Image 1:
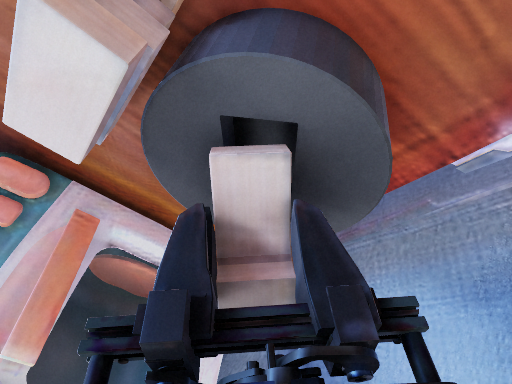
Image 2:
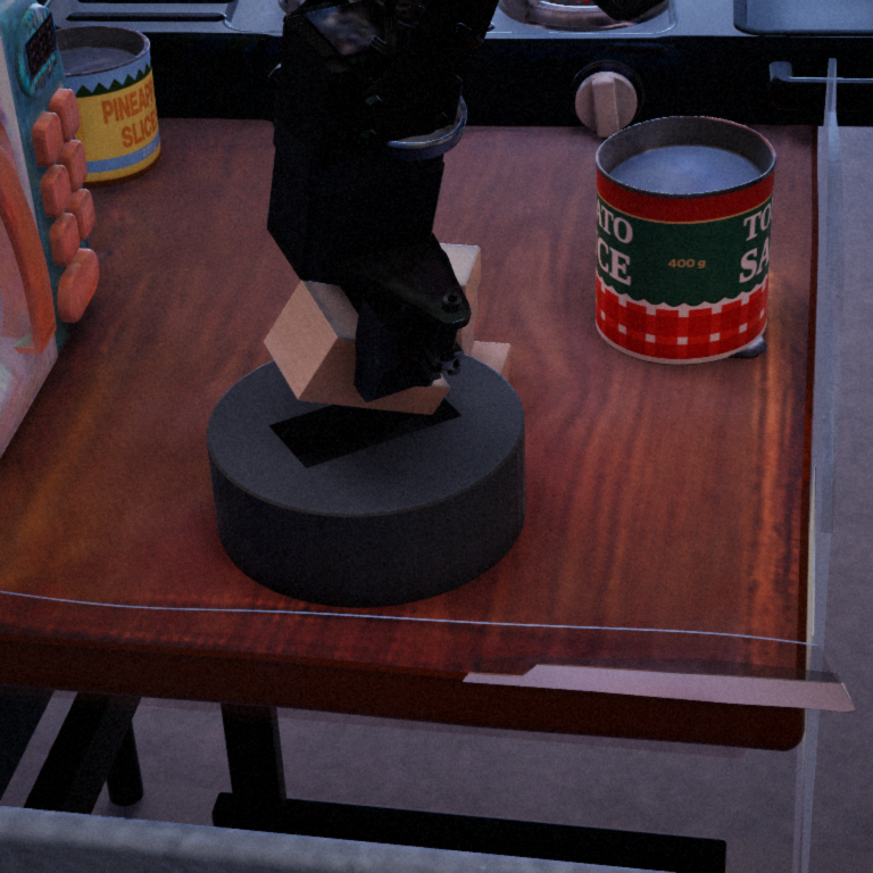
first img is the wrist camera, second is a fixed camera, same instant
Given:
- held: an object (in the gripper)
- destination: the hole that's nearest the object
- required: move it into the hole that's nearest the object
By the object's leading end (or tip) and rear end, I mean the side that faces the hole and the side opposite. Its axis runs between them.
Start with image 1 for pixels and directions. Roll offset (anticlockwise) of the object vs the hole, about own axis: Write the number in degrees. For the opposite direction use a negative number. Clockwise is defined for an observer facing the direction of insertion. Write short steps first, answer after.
Across its leading end, its midline runs from (216, 215) to (285, 212)
Matched to the hole, that would run from (216, 214) to (285, 213)
So it's rolled about 2° anticlockwise
Answer: 2
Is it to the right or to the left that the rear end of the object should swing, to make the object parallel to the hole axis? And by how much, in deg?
left, 9°
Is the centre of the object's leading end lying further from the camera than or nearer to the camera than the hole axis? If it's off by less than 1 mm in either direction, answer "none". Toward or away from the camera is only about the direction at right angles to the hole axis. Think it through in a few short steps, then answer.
Image 1: leading end at (251, 213), hole at (259, 174)
Image 2: leading end at (348, 379), hole at (365, 420)
Let g be the gap along the axis, d the offset away from image 1's camera, and s the offset to the right in image 1
s ≈ 1.0 mm
In image 1 it looks 17.3 mm out along the axis: 0.73 g + 0.68 d = 17.3
In image 2 it looks -4.8 mm across the axis (right is positive): -0.97 d + 0.24 s = -4.8
Solving: g = 18.9 mm, d = 5.2 mm
Answer: further
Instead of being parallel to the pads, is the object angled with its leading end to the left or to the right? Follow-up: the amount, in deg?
left, 1°
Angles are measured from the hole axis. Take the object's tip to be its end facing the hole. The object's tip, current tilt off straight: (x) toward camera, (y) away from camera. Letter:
y
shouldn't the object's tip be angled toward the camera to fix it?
yes
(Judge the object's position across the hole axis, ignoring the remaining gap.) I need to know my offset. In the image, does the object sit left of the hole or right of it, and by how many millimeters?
Right of it, 1.0 mm
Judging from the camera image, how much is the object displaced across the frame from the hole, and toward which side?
1.0 mm toward the right
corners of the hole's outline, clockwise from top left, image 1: (219, 115), (298, 123), (289, 218), (232, 210)
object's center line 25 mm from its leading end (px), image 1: (255, 243)
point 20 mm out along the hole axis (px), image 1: (250, 208)
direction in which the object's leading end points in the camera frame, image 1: [-0.07, -0.36, 0.93]
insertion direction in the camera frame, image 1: [0.19, -0.75, 0.64]
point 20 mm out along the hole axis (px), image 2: (362, 372)
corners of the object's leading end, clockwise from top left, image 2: (261, 342), (395, 359), (432, 416), (297, 401)
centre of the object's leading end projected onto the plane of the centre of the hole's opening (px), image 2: (352, 425)
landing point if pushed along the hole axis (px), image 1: (259, 182)
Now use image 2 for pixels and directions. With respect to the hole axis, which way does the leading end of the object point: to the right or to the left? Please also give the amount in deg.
left, 32°
